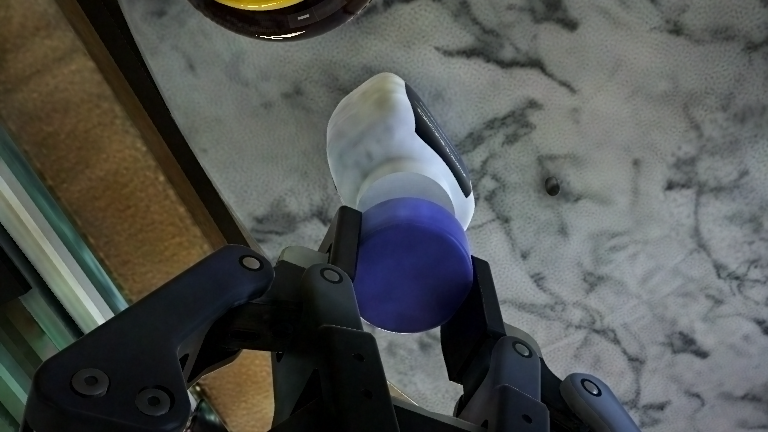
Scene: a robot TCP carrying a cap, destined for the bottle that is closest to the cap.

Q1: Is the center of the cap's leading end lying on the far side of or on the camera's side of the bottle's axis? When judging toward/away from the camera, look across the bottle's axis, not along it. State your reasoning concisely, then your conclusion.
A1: Leading end at (406, 254), bottle at (405, 220)
Gap along the axis ≈ 24.2 mm
Pushed straight on, it lands at (404, 225)
Its miss has a component of 4.9 px away from the camera
Scale that way ≈ 2.68 px/mm
Offset = 4.9 / 2.68 = 1.8 mm
Answer: Far side
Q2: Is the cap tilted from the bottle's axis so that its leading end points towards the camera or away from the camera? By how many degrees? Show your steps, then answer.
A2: If it were straight, the cap would be seen about 24° from end-on
It's seen about 31° from end-on
Its tail end leans 31 - 24 = 7° away from the camera, so its leading end points towards the camera
Answer: 7° towards
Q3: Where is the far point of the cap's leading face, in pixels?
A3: (410, 307)
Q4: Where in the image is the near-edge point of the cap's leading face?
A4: (401, 196)
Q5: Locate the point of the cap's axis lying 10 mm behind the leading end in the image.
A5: (407, 271)
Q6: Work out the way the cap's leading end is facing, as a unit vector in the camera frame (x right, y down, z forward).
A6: [0.01, -0.46, 0.89]
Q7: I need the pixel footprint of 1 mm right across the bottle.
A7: 2.9
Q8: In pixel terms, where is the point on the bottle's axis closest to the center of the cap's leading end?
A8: (407, 249)
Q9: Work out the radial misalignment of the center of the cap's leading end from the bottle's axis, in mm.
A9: 1.9
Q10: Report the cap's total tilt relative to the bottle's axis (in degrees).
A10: 6
